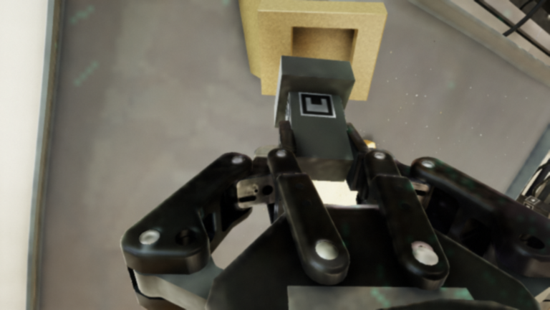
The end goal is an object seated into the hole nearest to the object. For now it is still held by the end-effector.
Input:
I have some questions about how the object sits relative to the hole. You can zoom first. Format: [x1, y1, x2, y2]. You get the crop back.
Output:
[180, 0, 400, 220]
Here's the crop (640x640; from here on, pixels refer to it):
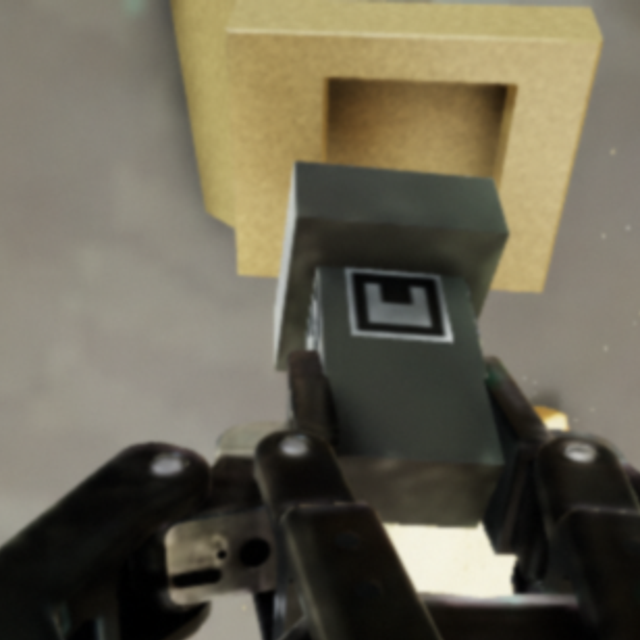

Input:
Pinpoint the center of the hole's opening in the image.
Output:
x=410, y=171

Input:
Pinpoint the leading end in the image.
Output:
x=376, y=251

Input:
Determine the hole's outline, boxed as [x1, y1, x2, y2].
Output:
[319, 76, 518, 254]

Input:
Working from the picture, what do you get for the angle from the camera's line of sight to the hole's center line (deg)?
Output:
27.1 degrees

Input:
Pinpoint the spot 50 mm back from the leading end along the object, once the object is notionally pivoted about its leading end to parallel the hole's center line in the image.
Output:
x=365, y=401

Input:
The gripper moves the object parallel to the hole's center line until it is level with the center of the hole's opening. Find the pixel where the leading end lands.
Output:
x=381, y=174

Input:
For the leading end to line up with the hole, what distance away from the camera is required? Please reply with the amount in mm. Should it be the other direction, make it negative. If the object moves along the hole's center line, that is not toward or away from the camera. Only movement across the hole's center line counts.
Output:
-0.9

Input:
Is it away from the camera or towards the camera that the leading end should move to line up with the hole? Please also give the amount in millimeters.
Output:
towards, 0.9 mm

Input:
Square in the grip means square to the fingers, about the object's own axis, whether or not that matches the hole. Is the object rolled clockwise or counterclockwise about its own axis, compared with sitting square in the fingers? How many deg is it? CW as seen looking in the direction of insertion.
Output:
clockwise, 3.1 degrees

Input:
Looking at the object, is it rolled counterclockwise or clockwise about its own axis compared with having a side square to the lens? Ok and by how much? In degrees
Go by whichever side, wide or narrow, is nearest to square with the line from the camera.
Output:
clockwise, 16.8 degrees

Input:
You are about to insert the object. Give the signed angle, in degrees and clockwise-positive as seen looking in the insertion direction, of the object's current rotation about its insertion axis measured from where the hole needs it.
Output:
+6.8°

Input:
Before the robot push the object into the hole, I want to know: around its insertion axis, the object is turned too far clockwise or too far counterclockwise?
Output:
Too far clockwise
